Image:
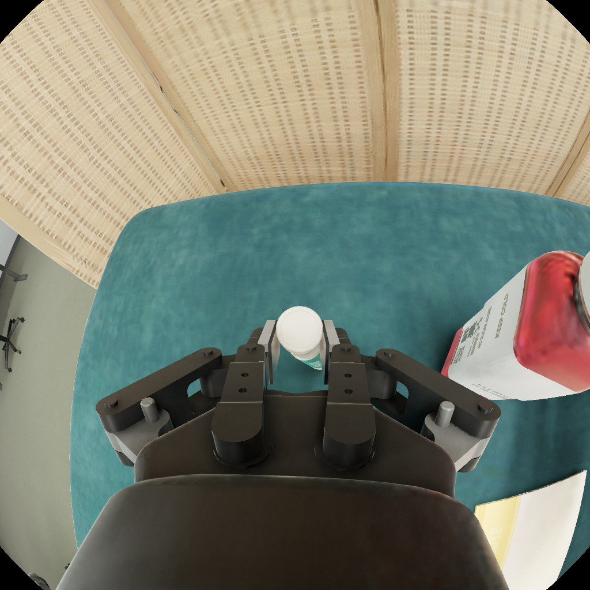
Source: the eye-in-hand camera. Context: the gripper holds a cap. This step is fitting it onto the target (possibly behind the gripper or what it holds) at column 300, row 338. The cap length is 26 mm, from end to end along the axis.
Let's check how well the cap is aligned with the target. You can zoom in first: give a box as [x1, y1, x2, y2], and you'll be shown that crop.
[250, 270, 350, 370]
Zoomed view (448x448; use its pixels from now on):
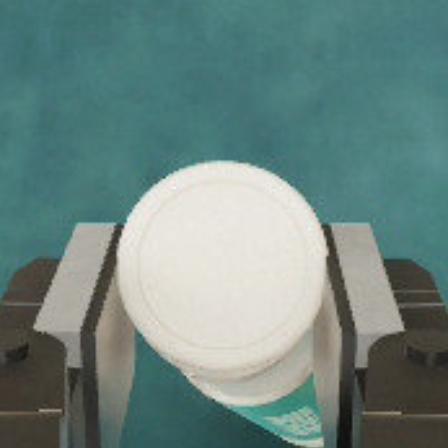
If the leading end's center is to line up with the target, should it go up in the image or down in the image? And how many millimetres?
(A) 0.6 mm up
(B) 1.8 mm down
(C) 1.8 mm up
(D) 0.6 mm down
B
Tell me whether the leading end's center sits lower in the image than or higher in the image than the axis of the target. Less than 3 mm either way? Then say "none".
none
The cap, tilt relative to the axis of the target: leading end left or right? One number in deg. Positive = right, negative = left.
-13
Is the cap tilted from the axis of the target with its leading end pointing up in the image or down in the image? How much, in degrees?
up, 7°
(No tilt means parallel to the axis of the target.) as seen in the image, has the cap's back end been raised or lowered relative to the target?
it's been lowered.
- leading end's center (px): [222, 288]
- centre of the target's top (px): [227, 307]
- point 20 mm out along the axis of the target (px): [190, 274]
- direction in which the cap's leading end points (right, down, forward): [0.02, 0.26, 0.97]
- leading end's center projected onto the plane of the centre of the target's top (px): [228, 294]
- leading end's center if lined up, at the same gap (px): [220, 301]
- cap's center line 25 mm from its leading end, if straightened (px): [173, 241]
